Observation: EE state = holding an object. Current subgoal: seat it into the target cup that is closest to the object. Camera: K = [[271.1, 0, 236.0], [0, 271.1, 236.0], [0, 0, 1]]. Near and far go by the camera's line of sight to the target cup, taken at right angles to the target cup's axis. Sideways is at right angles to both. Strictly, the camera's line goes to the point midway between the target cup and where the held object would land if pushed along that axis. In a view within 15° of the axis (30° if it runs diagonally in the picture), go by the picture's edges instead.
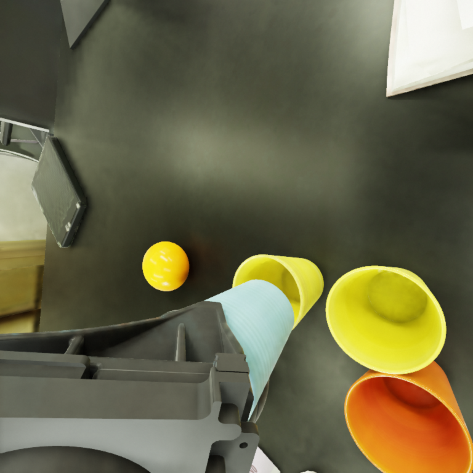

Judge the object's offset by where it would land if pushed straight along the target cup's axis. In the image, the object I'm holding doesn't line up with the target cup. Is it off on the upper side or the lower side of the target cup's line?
lower
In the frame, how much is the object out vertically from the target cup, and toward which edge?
10.7 mm, toward the bottom edge
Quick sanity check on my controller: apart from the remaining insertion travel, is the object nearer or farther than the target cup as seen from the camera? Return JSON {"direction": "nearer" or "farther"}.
{"direction": "nearer"}
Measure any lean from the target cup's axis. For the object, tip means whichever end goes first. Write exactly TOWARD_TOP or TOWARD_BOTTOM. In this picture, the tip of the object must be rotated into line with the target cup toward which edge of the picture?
TOWARD_BOTTOM
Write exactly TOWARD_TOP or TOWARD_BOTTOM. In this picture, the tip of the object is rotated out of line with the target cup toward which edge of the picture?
TOWARD_TOP
